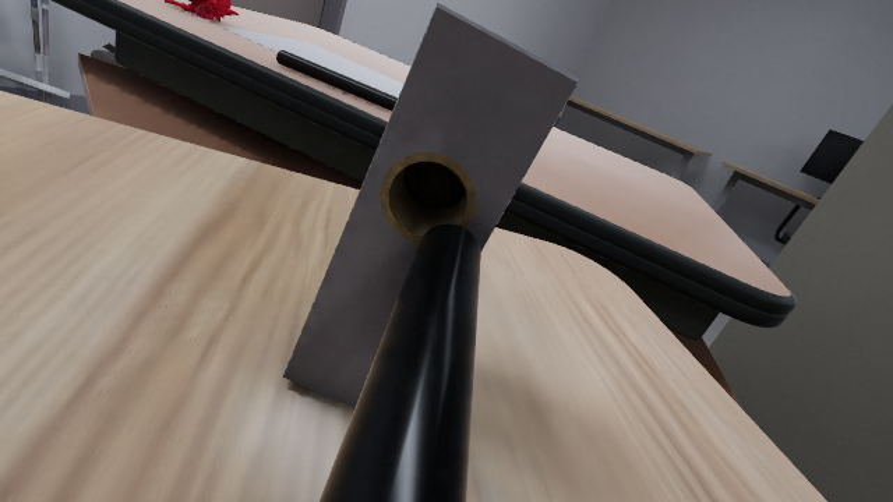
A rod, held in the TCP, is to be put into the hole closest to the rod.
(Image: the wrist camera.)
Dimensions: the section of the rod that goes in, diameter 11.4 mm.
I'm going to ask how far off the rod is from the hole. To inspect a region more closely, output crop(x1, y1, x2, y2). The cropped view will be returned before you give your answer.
crop(310, 60, 590, 340)
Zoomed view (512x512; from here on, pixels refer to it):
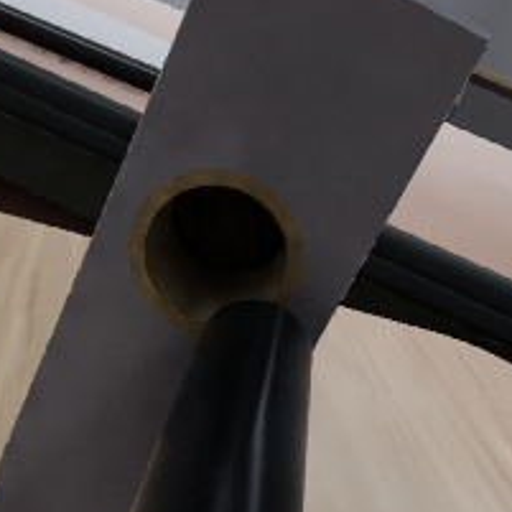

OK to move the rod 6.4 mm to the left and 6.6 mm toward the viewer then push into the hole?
Yes. It's already straight, so go ahead.
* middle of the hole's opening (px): [215, 256]
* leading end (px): [255, 348]
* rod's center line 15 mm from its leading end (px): [238, 422]
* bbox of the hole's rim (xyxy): [144, 185, 287, 323]
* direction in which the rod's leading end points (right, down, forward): [0.10, -0.41, 0.91]
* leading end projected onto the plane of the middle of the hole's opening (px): [258, 332]
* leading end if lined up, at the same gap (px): [209, 270]
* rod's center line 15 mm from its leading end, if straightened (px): [240, 421]
